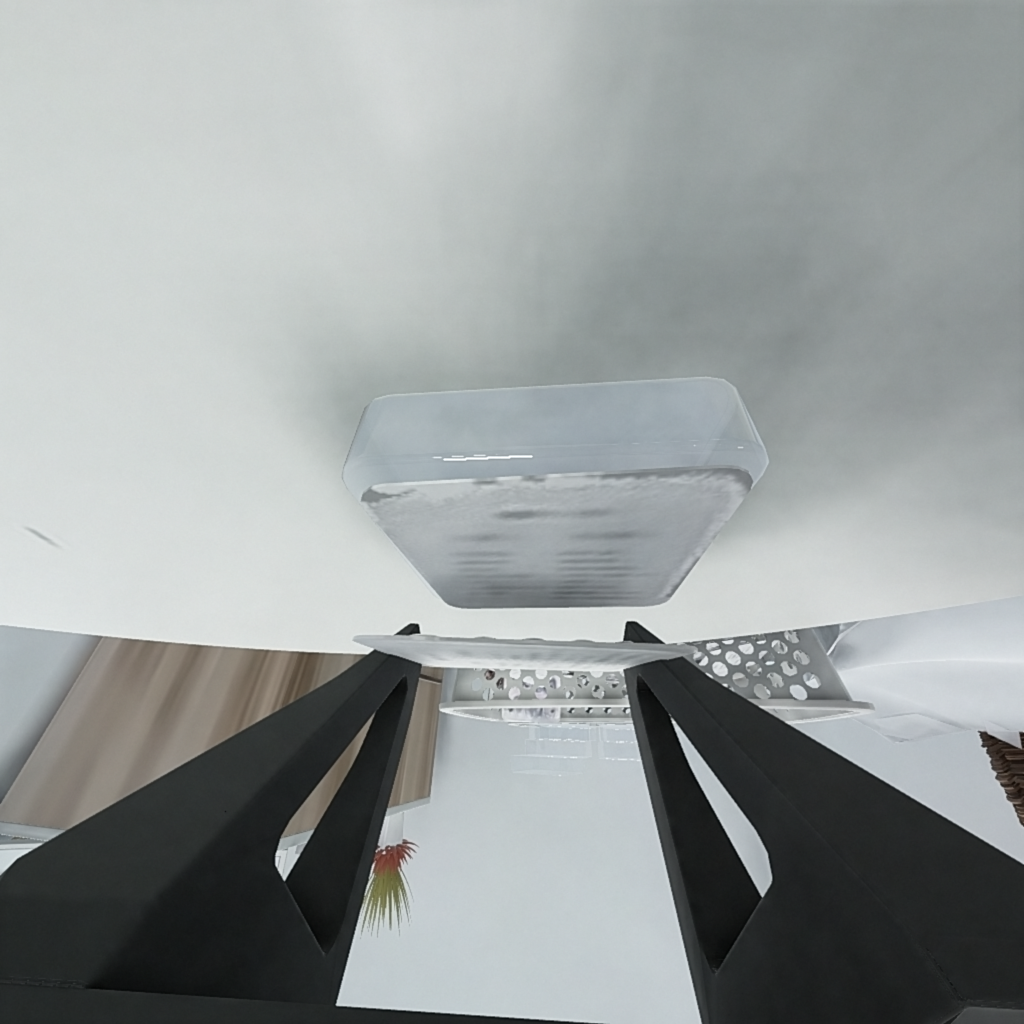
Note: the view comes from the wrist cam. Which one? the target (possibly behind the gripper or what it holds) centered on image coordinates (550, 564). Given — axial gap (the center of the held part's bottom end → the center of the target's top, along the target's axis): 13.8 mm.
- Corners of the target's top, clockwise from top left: (343, 487), (773, 463), (664, 606), (450, 609)
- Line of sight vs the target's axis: 66°
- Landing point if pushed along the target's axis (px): (520, 595)

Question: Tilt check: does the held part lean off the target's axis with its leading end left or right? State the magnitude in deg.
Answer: Right, 1°

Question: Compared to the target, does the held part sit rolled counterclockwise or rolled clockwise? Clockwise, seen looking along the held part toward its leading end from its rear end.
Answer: Clockwise

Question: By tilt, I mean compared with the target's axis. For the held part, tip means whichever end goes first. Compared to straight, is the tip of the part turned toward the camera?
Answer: Yes
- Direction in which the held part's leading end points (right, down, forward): [0.03, -0.89, 0.46]

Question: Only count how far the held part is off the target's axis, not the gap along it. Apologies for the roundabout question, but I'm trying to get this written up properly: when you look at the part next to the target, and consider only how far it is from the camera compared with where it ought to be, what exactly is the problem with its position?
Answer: It's too far from the camera

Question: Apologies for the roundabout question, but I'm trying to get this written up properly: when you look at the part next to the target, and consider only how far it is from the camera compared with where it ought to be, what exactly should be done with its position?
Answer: Move it closer to the camera
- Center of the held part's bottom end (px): (520, 647)
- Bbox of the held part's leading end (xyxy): [397, 629, 647, 658]
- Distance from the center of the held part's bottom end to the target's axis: 22 mm
